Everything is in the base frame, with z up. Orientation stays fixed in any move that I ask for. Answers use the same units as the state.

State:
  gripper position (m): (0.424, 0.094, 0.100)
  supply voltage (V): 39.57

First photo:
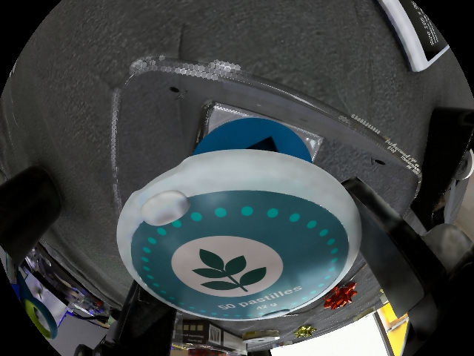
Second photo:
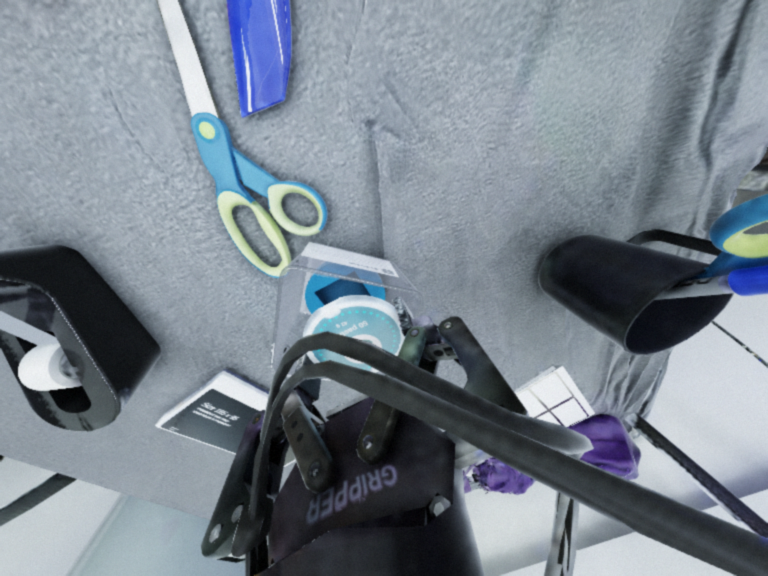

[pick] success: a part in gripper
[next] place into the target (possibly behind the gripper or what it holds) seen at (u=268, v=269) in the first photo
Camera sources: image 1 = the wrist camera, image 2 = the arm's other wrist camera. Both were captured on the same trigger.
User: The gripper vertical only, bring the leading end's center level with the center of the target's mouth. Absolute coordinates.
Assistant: (0.424, 0.094, 0.098)

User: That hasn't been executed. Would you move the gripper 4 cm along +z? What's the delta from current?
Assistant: (0.000, 0.000, 0.040)

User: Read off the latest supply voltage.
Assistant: 39.57 V
